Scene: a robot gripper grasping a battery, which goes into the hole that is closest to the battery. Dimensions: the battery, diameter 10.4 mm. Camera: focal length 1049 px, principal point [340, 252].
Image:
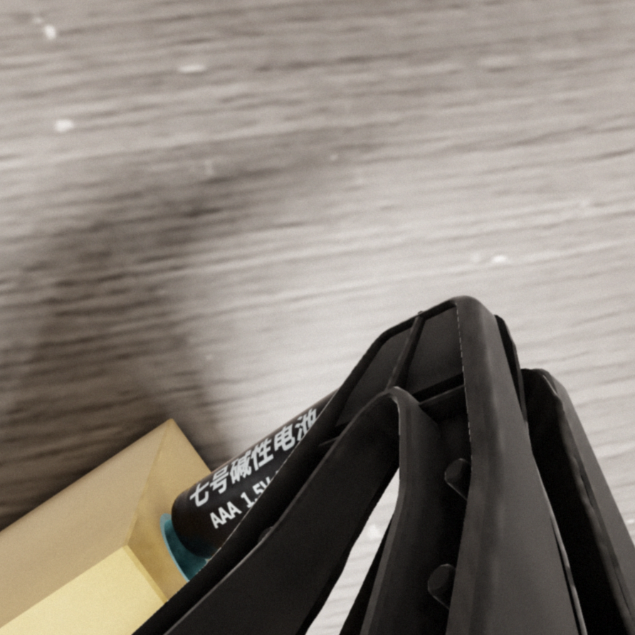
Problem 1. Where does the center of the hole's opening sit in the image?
[189, 557]
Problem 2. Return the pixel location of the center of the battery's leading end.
[196, 526]
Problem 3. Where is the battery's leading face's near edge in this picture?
[174, 540]
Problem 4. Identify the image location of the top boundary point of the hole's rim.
[167, 520]
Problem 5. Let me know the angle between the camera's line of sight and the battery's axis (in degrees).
48
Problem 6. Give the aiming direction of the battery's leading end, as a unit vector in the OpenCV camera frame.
[-0.71, 0.53, 0.46]
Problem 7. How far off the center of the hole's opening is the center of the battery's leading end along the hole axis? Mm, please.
3.1 mm
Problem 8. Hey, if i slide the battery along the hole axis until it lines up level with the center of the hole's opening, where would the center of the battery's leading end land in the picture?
[178, 538]
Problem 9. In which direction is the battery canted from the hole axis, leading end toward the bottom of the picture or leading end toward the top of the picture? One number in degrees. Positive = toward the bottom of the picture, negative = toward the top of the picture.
-1
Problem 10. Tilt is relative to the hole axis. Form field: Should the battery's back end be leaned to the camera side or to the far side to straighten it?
The back end should be leaned 26° to the far side.
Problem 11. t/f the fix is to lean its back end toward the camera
false
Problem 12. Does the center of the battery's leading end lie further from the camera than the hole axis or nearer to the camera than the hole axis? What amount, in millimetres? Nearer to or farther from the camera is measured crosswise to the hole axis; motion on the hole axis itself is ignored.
0.2 mm further
